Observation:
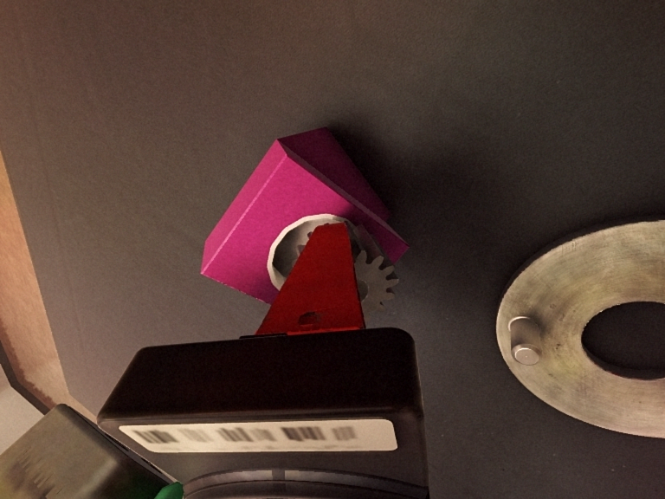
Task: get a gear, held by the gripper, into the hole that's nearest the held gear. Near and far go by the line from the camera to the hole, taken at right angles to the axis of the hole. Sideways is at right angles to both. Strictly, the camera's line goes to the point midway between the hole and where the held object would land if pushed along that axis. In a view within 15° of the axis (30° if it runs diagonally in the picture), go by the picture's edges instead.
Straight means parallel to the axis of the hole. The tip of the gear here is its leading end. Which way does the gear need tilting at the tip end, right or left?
Left
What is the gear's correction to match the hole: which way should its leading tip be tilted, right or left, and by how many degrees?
Left, 3 degrees
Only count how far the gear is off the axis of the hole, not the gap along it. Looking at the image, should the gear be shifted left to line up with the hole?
Yes
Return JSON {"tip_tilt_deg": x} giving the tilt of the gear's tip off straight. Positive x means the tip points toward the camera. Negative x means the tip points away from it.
{"tip_tilt_deg": 4}
